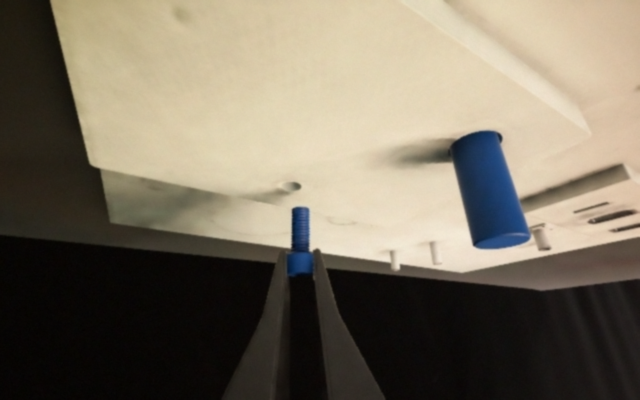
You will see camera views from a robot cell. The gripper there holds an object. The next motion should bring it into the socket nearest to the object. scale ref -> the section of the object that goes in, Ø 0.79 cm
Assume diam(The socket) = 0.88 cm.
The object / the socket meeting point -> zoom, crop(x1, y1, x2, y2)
crop(220, 160, 370, 310)
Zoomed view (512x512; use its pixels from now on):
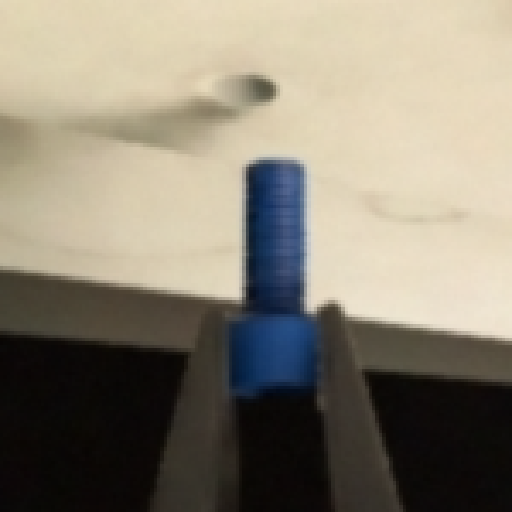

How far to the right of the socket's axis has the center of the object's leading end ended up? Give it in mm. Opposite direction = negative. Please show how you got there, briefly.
Leading end at x=275, y=169, socket at x=243, y=91
Gap along the axis ≈ 10.0 mm
Pushed straight in, it lands at x=277, y=100
Its miss has a component of 34.2 px to the right
Scale that way ≈ 7.63 px/mm
Offset = 34.2 / 7.63 = 4.5 mm
Answer: 4.5

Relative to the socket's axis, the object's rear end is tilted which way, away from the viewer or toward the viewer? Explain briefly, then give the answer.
Leading end at x=275, y=169
20 mm back along its center line: x=274, y=325
If it were straight, that would be at x=273, y=322
The difference has a component of 2.8 px away from the viewer
At about 2.14 px/mm, that's 2.8 / 2.14 = 1.3 mm
Its rear end leans asin(1.3 / 20) = 4° that way, so its leading end points toward the viewer
Answer: Away

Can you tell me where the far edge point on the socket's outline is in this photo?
x=243, y=107

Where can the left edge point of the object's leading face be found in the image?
x=244, y=168

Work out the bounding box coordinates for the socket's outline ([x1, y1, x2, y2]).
[208, 75, 277, 106]

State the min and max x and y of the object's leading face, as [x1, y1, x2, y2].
[244, 158, 306, 179]

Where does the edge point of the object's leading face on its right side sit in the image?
x=307, y=169

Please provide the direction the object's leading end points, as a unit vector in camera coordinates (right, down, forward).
[-0.02, -0.93, 0.36]

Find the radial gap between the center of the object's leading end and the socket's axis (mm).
5.0
